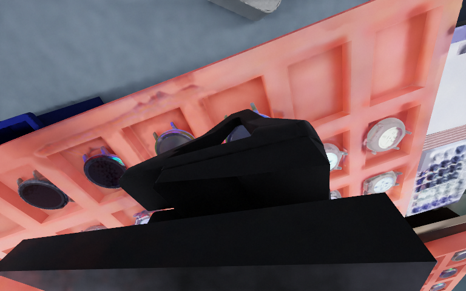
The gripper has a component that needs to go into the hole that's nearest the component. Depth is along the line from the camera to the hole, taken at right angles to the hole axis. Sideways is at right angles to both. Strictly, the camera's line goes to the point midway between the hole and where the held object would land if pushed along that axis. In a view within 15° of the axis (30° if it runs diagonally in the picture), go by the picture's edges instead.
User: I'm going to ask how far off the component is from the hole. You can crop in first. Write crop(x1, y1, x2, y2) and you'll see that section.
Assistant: crop(130, 30, 310, 210)
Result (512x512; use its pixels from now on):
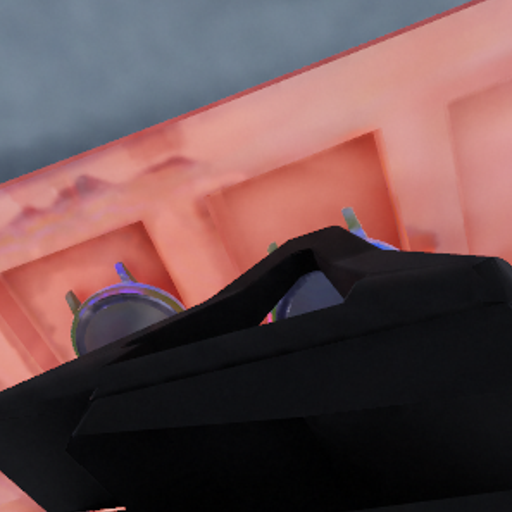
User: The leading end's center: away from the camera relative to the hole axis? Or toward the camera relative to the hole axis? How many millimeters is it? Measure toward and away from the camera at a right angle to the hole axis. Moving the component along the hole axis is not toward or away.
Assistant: 0 mm
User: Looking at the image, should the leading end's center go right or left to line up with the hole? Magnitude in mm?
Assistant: Left, 1 mm
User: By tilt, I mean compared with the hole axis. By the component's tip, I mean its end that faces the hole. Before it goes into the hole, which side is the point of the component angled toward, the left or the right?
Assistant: It's angled toward the right.
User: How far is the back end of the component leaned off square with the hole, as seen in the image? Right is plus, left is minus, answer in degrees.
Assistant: -7°
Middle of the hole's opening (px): (323, 261)
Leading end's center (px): (346, 301)
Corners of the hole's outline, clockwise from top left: (199, 197), (382, 126), (426, 314), (276, 368)
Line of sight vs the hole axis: 23 degrees
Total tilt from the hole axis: 7 degrees
